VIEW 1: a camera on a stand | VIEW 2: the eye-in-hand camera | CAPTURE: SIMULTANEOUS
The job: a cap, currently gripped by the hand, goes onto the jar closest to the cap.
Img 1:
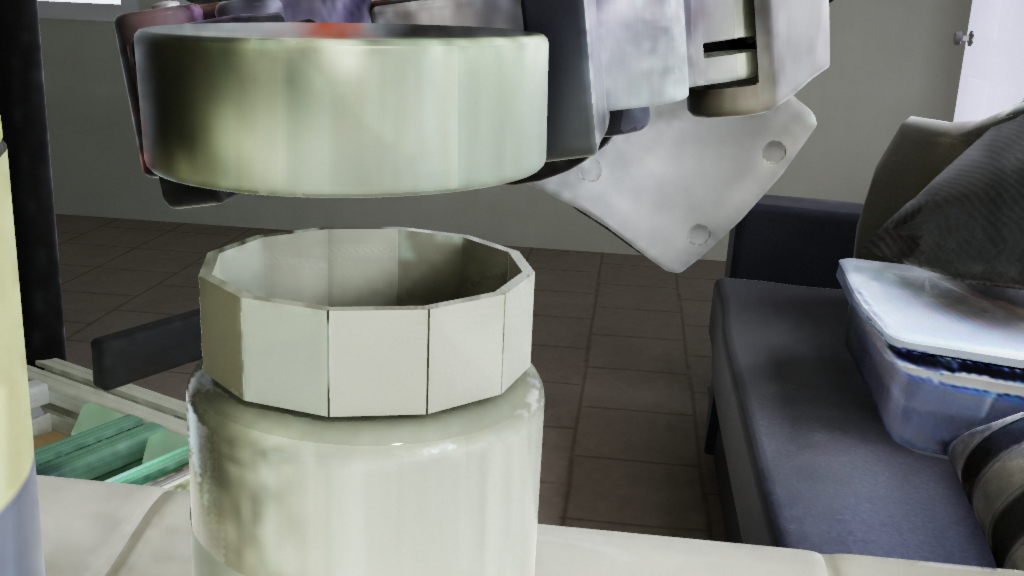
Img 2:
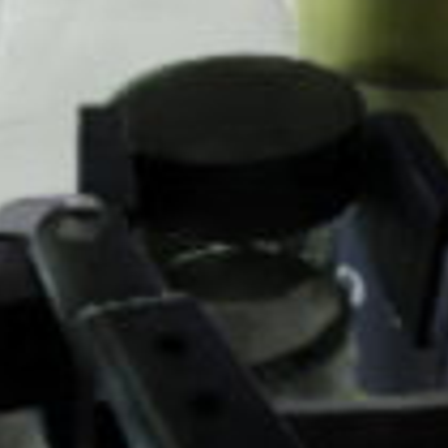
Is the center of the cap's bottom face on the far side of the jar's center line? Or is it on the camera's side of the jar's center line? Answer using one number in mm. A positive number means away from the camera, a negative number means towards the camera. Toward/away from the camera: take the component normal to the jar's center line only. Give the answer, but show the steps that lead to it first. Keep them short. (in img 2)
Img 2: leading end at (236, 179), jar at (232, 245)
Img 1: leading end at (350, 161), jar at (368, 262)
Let g be the gap along the axis, d the offset away from img 2's camera, and s the offset to the right in img 2
s ≈ 1.6 mm
In img 2 it looks 11.0 mm out along the axis: 0.84 g + 0.54 d = 11.0
In img 1 it looks 11.3 mm out along the axis: 0.97 g - 0.24 d + 0.09 s = 11.3
Solving: g = 11.9 mm, d = 1.8 mm
Final answer: 1.8
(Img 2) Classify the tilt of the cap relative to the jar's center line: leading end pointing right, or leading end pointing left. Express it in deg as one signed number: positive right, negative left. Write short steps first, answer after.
Leading end at (236, 179)
10 mm back along its center line: (233, 126)
If it were straight, that would be at (231, 126)
The difference has a component of 1.3 px right
At about 5.99 px/mm, that's 1.3 / 5.99 = 0.2 mm
Its upper end leans asin(0.2 / 10) = 1° that way, so its leading end points left
Final answer: -1
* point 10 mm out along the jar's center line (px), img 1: (368, 177)
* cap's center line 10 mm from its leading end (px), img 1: (347, 70)
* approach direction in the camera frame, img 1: [-0.04, 0.96, 0.28]
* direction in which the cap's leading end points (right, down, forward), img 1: [-0.02, 0.96, 0.28]
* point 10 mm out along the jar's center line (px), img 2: (228, 195)
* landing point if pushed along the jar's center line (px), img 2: (240, 239)
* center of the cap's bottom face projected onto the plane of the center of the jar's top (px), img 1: (350, 264)
